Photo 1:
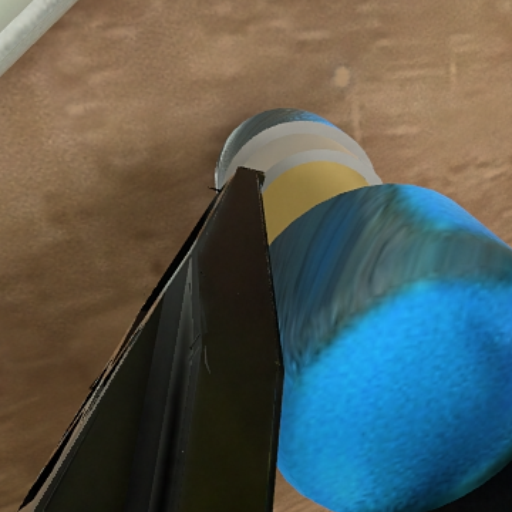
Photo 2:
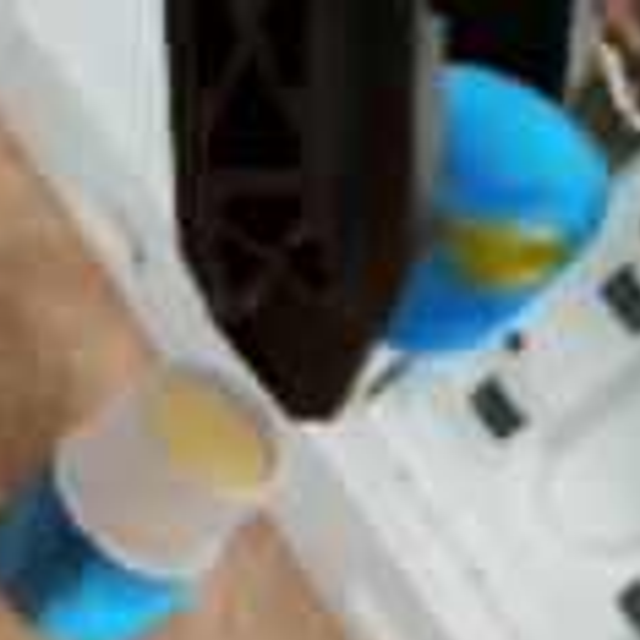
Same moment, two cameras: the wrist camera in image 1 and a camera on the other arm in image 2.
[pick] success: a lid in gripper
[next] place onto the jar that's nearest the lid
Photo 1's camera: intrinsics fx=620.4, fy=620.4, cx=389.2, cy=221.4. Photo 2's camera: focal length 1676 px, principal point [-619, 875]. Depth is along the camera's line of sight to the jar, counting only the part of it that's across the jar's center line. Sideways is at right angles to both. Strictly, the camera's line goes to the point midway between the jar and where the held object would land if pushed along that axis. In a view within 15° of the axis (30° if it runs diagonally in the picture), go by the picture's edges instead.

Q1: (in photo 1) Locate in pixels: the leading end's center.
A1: [371, 305]

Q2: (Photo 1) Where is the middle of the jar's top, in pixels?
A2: [319, 225]

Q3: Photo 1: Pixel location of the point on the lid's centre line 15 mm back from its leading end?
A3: [420, 379]

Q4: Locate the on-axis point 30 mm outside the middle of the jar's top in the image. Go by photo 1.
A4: [365, 292]

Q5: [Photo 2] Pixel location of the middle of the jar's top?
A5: [213, 429]

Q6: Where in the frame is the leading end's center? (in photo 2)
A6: [392, 262]

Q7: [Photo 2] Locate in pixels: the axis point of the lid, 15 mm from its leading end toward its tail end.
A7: [472, 175]

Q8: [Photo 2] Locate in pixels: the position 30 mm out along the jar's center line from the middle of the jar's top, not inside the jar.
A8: [365, 287]

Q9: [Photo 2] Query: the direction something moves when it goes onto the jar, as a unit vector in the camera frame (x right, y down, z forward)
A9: [-0.27, 0.42, 0.87]

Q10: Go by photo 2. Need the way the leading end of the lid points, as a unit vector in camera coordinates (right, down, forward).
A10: [-0.13, 0.41, 0.90]

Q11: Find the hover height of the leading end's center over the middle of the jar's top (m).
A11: 0.0345 m

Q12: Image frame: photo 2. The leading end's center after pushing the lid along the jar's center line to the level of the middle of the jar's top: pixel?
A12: [214, 427]

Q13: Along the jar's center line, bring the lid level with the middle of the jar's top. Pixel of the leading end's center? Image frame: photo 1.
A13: [316, 224]

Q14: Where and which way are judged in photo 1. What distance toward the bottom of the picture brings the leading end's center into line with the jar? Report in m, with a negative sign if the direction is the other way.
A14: +0.0002

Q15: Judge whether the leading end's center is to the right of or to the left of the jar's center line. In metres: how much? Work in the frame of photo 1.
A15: Left, 0.0005 m

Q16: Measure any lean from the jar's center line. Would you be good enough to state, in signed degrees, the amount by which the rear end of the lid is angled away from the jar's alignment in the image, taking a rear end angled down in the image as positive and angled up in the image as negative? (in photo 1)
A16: +7°

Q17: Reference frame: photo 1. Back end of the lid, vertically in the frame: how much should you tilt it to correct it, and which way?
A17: 7°, up

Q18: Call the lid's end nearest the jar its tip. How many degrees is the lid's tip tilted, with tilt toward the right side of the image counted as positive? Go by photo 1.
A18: -4°

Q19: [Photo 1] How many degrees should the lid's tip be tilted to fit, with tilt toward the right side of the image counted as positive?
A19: 4°
